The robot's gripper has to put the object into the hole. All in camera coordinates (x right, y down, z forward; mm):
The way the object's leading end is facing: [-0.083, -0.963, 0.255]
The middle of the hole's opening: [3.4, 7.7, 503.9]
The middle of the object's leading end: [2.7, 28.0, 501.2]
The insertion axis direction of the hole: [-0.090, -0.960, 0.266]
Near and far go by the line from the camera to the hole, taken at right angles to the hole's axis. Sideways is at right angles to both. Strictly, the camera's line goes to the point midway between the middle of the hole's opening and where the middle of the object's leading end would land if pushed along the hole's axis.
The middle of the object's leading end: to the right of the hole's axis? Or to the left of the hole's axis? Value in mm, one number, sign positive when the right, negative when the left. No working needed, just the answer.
-2.6
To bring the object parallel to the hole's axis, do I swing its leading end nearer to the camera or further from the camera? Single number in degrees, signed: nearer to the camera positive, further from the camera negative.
-1
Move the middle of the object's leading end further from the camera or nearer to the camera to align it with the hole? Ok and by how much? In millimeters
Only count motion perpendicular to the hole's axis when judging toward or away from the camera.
Nearer, 2.8 mm
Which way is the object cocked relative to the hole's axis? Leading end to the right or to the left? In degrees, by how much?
0°
